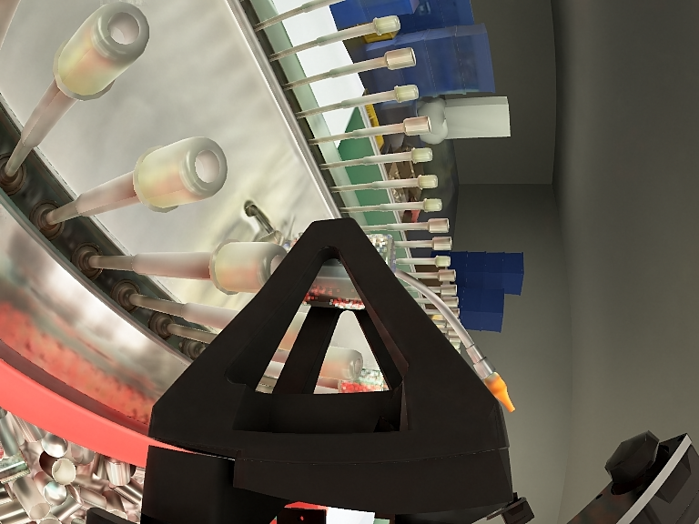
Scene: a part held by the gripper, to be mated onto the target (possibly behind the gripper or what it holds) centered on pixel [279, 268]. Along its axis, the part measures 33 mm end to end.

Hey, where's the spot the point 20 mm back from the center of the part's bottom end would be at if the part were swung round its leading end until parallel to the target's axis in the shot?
[351, 271]

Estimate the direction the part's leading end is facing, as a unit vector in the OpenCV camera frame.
[-0.98, -0.04, 0.20]

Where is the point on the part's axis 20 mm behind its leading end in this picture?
[356, 271]

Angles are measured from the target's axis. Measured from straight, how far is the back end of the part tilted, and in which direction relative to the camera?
13°, away from the camera

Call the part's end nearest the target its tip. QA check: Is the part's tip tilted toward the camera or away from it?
The tip is tilted 13° toward the camera.

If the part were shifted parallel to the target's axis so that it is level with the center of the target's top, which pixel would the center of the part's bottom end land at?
[271, 267]

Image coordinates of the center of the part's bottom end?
[300, 268]

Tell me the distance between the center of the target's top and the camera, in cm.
12.9 cm

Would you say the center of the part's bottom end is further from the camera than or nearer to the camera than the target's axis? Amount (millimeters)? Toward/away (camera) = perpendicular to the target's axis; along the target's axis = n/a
nearer, 5.5 mm

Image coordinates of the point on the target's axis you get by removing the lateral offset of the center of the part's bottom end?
[308, 270]
